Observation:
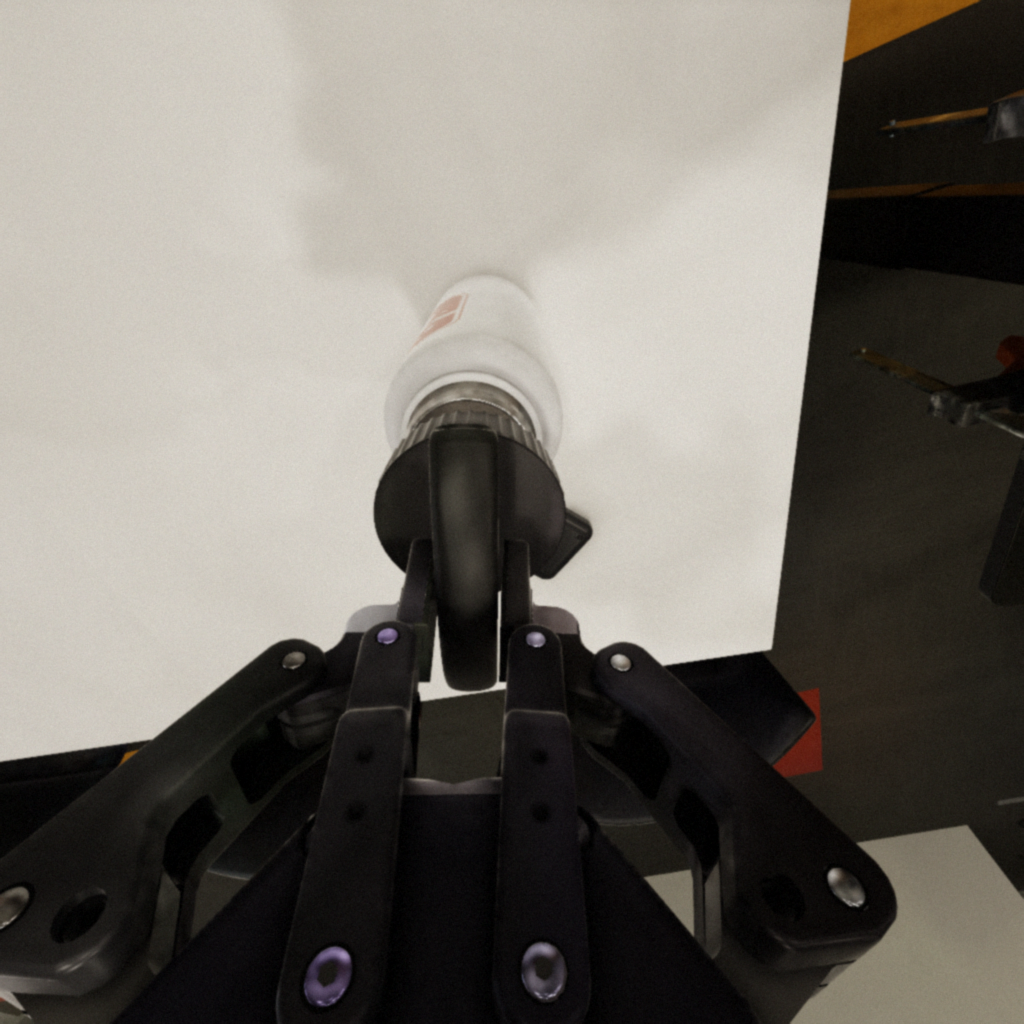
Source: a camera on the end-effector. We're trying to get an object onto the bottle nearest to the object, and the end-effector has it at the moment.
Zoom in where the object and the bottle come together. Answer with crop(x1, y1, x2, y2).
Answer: crop(310, 280, 730, 700)
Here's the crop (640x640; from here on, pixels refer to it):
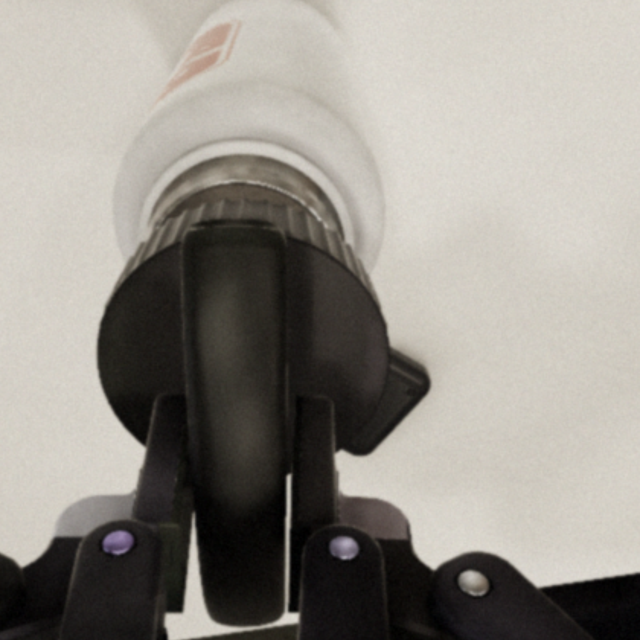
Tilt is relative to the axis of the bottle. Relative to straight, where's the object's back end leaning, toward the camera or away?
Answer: It's leaning toward the camera.
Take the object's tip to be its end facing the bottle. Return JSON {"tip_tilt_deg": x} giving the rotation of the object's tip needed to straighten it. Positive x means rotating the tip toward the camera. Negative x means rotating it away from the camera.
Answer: {"tip_tilt_deg": 3}
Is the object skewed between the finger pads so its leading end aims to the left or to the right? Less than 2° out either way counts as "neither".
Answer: neither
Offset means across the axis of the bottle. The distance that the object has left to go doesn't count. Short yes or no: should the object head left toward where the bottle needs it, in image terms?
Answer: Yes
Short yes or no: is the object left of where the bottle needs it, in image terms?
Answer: No
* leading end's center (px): (247, 323)
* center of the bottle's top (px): (242, 274)
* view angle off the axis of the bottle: 28°
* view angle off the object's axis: 28°
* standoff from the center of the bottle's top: 0.0268 m
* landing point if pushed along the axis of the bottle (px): (252, 275)
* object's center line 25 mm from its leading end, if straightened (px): (241, 379)
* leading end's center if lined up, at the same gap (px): (236, 322)
